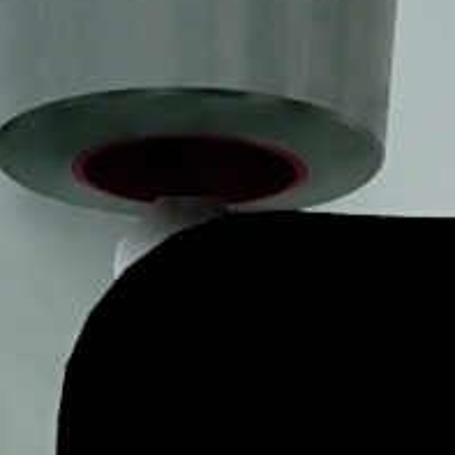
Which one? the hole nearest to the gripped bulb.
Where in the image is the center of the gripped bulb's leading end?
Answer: (189, 196)
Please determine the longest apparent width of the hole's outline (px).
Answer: 216 px
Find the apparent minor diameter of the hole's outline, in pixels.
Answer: 66 px
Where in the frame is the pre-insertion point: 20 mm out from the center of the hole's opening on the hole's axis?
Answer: (192, 304)
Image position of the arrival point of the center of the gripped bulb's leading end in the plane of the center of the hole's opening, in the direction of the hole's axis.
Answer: (188, 170)
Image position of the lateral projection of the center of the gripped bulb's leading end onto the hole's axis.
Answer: (191, 202)
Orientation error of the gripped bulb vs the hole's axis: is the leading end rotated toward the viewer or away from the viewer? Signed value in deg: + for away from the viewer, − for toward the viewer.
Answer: -14
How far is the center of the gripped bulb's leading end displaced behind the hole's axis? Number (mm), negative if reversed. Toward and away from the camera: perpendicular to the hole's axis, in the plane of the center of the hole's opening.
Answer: -3.8
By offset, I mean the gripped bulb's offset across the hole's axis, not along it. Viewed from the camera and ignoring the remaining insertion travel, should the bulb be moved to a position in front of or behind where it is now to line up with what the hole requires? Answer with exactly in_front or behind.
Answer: behind
